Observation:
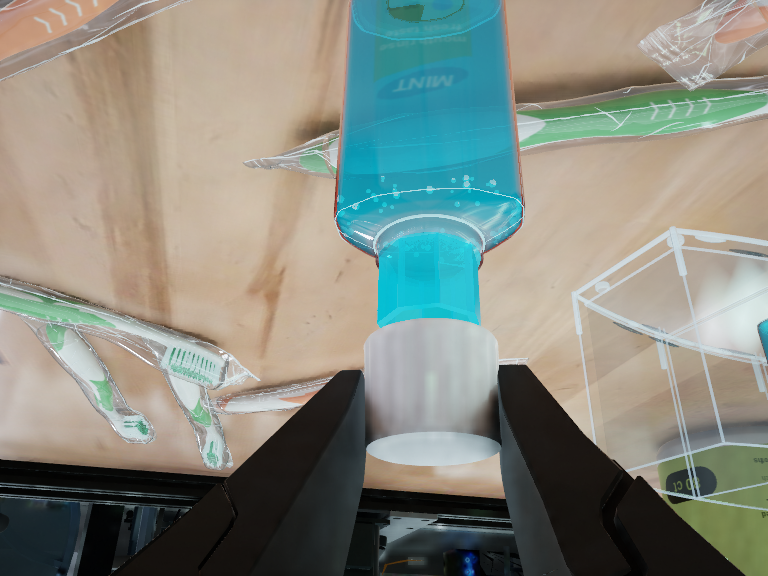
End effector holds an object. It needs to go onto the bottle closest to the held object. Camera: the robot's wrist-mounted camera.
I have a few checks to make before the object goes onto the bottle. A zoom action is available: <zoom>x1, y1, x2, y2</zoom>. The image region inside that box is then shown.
<zoom>290, 260, 540, 510</zoom>
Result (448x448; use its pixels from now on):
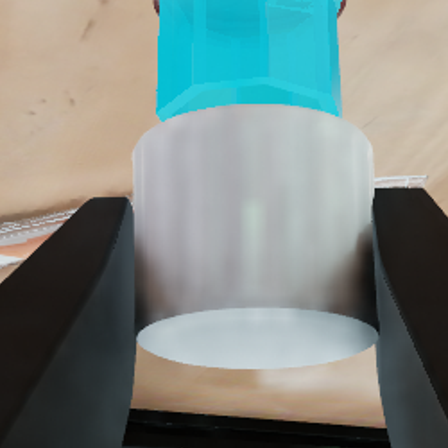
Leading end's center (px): [251, 153]
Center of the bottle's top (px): [249, 120]
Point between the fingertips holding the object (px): [256, 211]
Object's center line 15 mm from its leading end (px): [256, 307]
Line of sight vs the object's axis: 67 deg
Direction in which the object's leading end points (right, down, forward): [0.01, -0.88, 0.47]
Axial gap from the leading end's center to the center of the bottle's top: 2.4 mm
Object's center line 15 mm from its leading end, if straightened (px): [253, 306]

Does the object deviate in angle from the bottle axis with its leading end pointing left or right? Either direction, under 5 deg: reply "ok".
ok

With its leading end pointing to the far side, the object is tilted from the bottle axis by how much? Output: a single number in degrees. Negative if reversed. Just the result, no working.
-1

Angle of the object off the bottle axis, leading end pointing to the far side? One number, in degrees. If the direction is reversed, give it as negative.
-1

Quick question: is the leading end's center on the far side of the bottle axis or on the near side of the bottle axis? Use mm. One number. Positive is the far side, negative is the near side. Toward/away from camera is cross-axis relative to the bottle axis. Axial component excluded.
2.5

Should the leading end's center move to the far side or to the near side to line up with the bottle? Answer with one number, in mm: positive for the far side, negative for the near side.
-2.5
